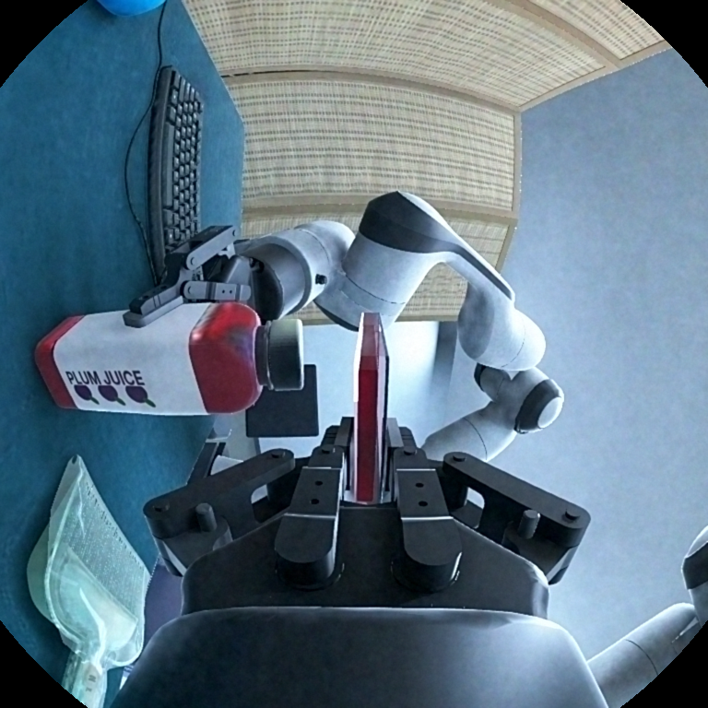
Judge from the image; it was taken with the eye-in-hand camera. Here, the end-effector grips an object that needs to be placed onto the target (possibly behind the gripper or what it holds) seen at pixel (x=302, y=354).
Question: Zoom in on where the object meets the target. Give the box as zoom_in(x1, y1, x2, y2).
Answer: zoom_in(220, 250, 540, 570)
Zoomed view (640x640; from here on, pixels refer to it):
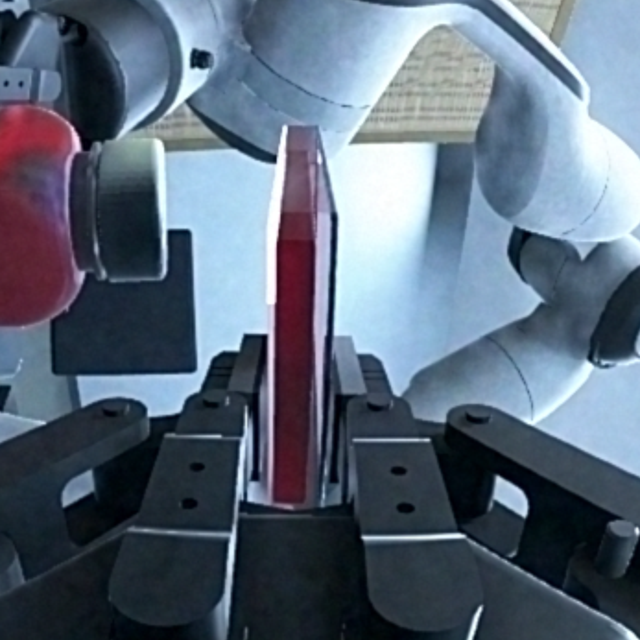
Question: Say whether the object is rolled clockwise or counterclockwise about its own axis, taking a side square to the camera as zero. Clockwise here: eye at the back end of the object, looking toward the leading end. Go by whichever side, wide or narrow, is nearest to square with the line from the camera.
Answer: Counterclockwise
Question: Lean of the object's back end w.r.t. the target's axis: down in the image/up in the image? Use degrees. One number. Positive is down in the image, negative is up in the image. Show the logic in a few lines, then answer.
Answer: Leading end at (278, 289)
10 mm back along its center line: (310, 290)
If it were straight, that would be at (309, 288)
The difference has a component of 1.6 px down in the image
At about 3.15 px/mm, that's 1.6 / 3.15 = 0.5 mm
Its back end leans asin(0.5 / 10) = 3° that way, so its leading end points up in the image
Final answer: +3
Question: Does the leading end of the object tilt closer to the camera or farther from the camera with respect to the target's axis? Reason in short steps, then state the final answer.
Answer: If it were straight, the object would be seen about 99° from end-on
It's seen about 88° from end-on
Its back end leans 99 - 88 = 11° closer to the camera, so its leading end points farther from the camera
Final answer: Farther
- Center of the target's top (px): (164, 209)
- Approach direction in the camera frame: [-0.99, 0.02, -0.14]
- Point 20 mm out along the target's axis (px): (229, 207)
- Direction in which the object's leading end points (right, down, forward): [-1.00, -0.02, 0.05]
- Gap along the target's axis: 34.9 mm
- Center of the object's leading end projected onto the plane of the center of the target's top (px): (167, 293)
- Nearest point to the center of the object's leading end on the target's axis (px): (277, 206)
